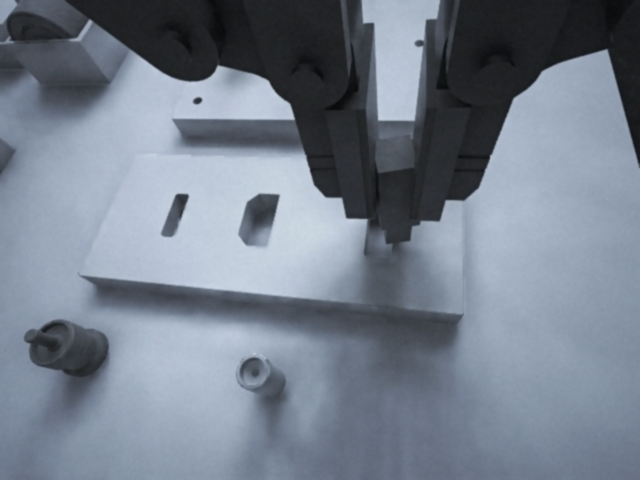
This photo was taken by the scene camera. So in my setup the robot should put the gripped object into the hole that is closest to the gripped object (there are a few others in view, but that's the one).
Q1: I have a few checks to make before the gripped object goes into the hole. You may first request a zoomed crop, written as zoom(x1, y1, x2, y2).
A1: zoom(310, 130, 490, 310)
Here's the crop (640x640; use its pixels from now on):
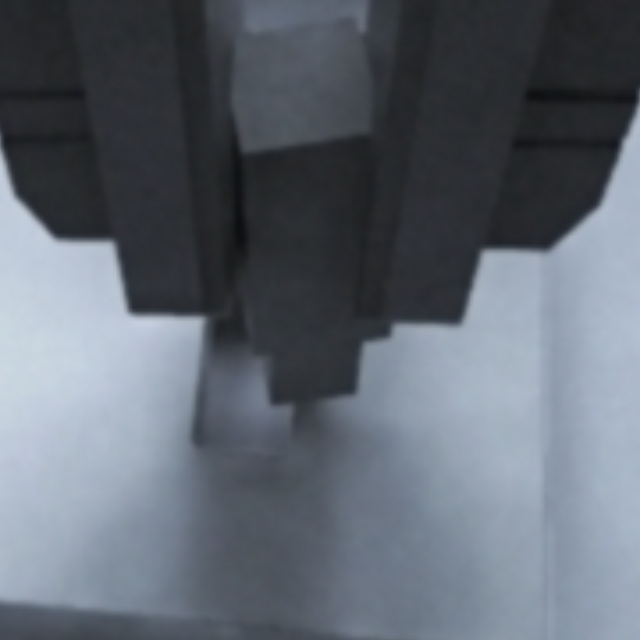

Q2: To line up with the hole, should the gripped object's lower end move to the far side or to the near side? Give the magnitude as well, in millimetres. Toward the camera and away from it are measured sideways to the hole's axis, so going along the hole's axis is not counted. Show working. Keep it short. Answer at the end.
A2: Lower end at (292, 299), hole at (250, 341)
Gap along the axis ≈ 3.9 mm
Pushed straight in, it lands at (291, 324)
Its miss has a component of 17.1 px to the far side
Scale that way ≈ 10.65 px/mm
Offset = 17.1 / 10.65 = 1.6 mm
So: 1.6 mm to the near side

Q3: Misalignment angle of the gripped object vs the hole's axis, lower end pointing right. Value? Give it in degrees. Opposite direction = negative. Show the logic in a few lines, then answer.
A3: Lower end at (292, 299)
20 mm back along its center line: (298, 138)
If it were straight, that would be at (299, 141)
The difference has a component of 1.2 px left
At about 15.4 px/mm, that's 1.2 / 15.4 = 0.1 mm
Its back end leans asin(0.1 / 20) = 0° that way
So: 0

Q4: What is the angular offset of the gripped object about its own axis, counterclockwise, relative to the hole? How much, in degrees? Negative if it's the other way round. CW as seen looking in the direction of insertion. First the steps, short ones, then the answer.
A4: Across its lower end, its midline runs from (251, 305) to (334, 293)
Matched to the hole, that would run from (251, 297) to (334, 301)
So it's rolled about 14° counterclockwise
So: 14

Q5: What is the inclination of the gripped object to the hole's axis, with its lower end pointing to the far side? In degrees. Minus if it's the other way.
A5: -1

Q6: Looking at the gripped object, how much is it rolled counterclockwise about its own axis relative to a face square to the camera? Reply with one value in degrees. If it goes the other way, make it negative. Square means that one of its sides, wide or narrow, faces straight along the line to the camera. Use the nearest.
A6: 11
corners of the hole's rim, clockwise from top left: (213, 239), (305, 243), (289, 454), (190, 446)
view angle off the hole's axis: 30°
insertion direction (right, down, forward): [0.14, 0.47, 0.87]
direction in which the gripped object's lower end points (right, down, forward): [0.15, 0.47, 0.87]
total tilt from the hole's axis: 1°
